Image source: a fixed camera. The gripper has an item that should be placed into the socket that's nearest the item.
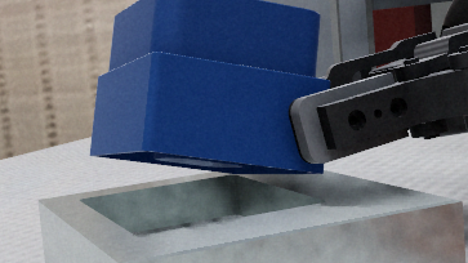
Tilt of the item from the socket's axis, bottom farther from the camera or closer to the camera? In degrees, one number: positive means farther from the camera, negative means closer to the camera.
-13
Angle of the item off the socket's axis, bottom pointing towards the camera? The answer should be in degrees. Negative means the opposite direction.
+13
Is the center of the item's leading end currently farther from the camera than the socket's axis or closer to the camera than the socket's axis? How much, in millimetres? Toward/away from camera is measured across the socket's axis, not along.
Closer, 3 mm
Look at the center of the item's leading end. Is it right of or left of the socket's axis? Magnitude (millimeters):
Right, 3 mm
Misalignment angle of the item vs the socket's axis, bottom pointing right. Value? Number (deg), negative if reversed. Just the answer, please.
-11
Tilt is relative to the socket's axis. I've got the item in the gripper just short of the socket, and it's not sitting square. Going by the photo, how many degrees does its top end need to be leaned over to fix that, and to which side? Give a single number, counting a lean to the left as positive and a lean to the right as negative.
11°
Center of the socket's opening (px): (192, 200)
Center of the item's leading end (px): (197, 164)
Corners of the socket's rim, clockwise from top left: (77, 199), (233, 174), (328, 201), (136, 236)
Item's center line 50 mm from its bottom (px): (210, 27)
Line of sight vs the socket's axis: 78 deg
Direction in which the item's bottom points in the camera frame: [-0.11, 0.99, -0.10]
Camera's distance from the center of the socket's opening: 28.1 cm
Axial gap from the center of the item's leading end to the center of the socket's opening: 14 mm
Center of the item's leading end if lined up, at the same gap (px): (188, 163)
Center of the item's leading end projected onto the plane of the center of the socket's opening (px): (200, 201)
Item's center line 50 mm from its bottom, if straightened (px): (184, 24)
